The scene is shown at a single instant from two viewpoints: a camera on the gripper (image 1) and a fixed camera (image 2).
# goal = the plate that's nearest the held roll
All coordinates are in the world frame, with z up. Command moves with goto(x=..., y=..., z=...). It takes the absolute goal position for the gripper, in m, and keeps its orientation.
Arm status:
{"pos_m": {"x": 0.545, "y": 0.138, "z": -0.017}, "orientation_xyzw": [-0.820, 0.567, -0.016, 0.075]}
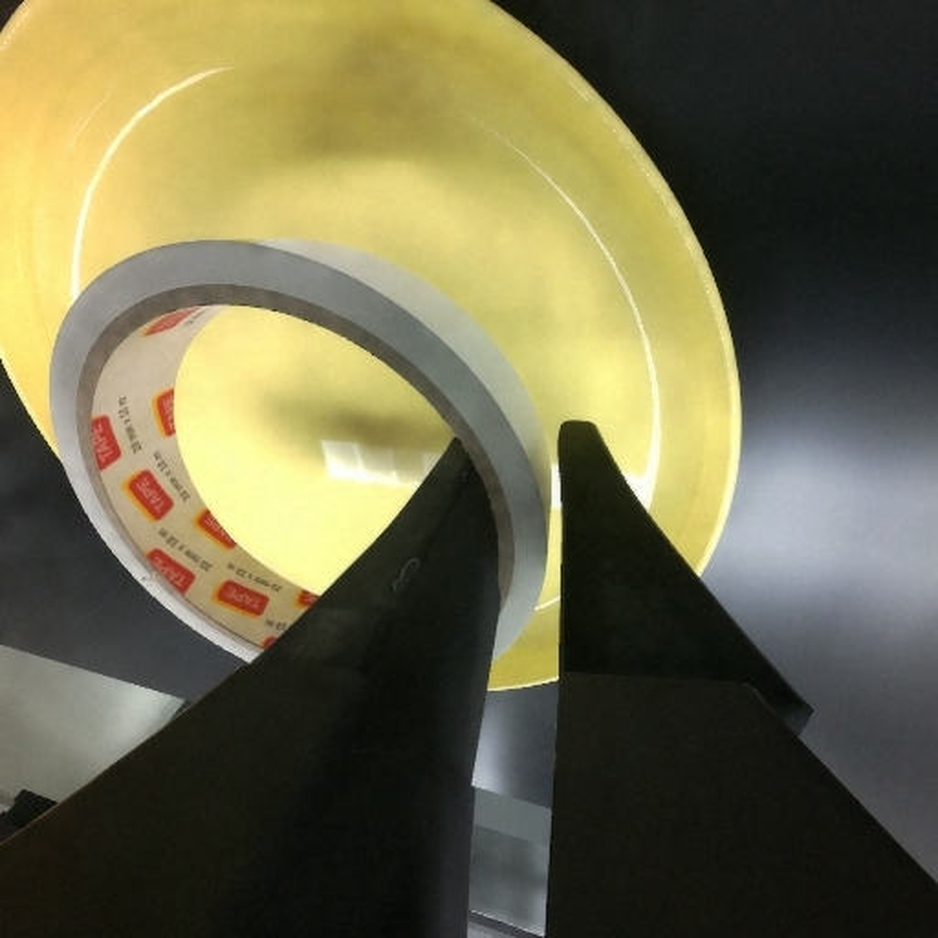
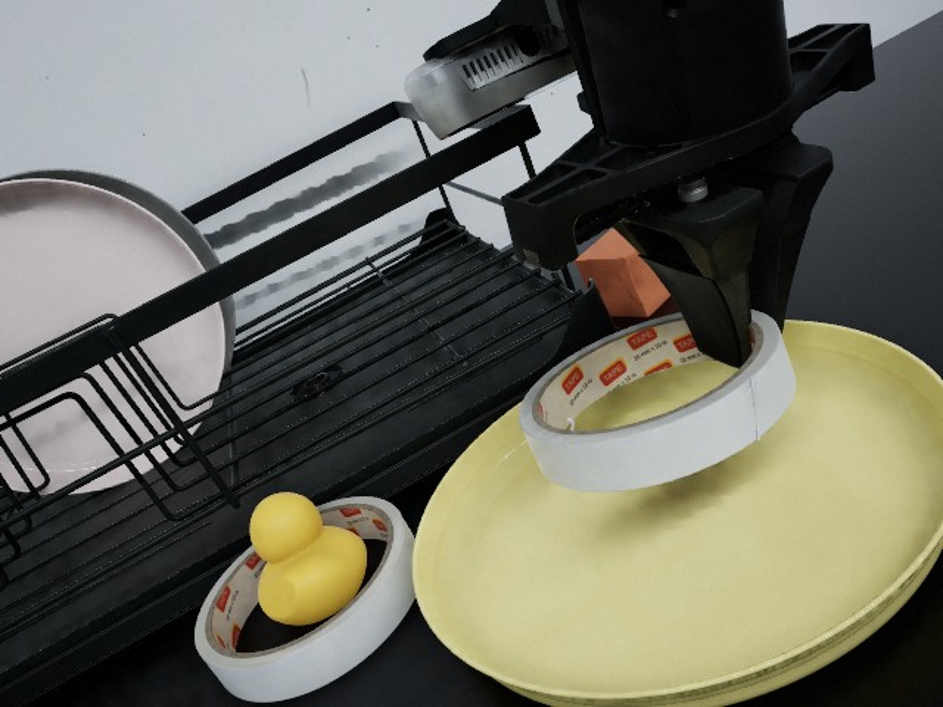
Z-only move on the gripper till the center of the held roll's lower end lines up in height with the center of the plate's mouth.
goto(x=0.545, y=0.138, z=-0.027)
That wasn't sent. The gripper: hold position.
goto(x=0.545, y=0.138, z=-0.017)
